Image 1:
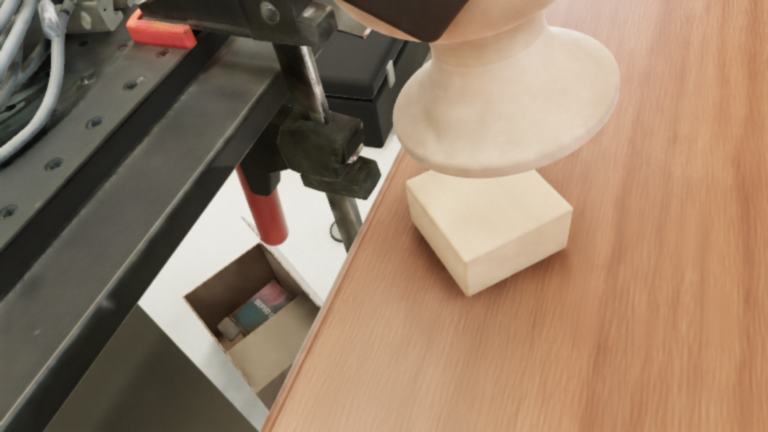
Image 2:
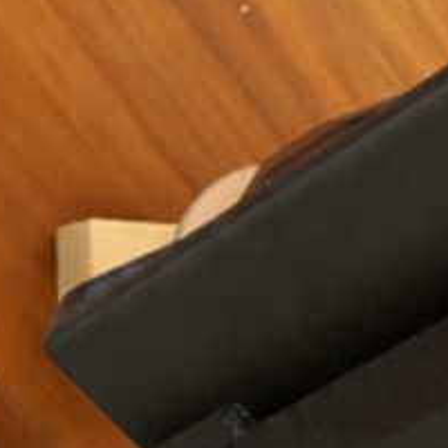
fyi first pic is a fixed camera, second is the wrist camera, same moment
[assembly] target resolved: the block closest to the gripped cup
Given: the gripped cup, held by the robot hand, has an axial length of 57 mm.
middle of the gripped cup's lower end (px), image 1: (501, 104)
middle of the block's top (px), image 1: (485, 193)
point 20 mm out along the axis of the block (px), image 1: (484, 129)
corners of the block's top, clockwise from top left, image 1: (402, 180), (501, 135), (575, 207), (464, 262)
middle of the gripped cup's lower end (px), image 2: (266, 278)
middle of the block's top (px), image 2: (157, 293)
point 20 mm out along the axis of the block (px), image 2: (213, 284)
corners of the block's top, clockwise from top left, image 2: (90, 216), (215, 226), (219, 364), (93, 365)
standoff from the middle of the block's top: 29.7 mm
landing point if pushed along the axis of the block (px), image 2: (179, 291)
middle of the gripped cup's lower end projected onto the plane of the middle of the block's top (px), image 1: (499, 206)
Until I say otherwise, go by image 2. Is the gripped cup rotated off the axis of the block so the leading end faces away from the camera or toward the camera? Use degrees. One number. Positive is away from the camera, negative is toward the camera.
8.9
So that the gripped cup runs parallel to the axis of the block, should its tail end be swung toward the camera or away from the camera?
away
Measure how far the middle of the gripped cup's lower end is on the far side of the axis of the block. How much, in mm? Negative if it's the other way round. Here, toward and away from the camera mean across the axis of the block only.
5.3
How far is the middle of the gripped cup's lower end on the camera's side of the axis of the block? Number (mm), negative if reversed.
-5.3
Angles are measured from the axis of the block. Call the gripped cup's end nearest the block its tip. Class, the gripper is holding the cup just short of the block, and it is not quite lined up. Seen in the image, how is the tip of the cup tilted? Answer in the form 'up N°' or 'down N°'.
up 6.6°
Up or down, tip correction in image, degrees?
Down 6.6°
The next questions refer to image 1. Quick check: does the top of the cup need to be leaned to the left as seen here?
No.
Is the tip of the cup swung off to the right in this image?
Yes.
